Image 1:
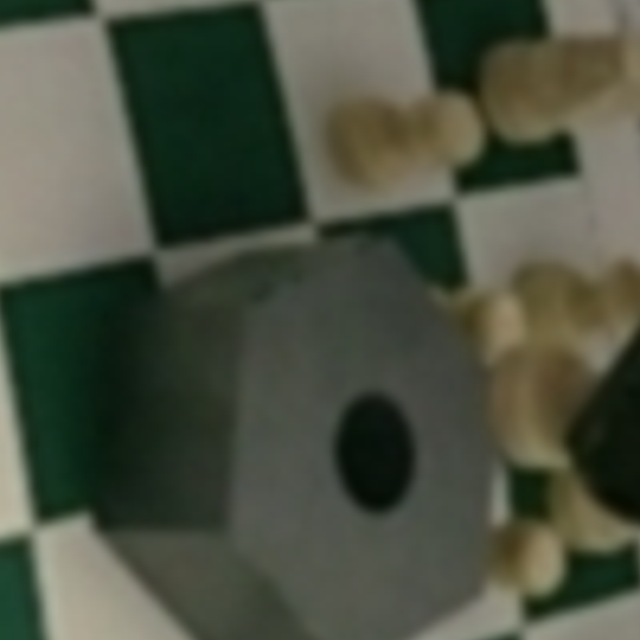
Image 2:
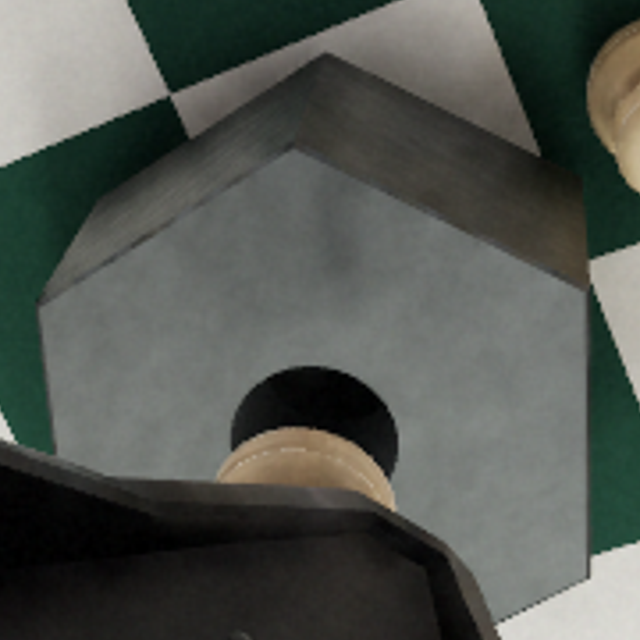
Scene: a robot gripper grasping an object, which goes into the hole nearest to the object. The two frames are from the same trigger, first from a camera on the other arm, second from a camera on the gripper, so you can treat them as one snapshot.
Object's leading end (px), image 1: (525, 403)
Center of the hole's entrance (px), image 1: (375, 453)
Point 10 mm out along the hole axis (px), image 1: (419, 453)
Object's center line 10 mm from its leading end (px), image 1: (573, 403)
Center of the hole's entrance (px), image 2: (313, 443)
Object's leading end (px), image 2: (302, 509)
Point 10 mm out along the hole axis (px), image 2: (304, 485)
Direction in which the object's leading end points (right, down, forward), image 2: [0.19, -0.44, 0.88]
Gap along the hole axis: 30 mm
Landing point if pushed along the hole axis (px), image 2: (331, 380)
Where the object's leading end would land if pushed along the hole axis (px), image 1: (389, 407)
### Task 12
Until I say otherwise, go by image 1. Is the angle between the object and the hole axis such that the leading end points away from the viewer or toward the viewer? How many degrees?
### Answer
Away, 1 deg
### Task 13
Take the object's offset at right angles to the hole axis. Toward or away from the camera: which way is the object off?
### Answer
Away from the camera
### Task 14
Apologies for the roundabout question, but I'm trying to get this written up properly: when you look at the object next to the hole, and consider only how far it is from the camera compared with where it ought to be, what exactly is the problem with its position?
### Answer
It's too far from the camera
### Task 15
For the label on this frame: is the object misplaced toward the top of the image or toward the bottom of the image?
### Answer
Top
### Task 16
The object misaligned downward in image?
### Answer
No
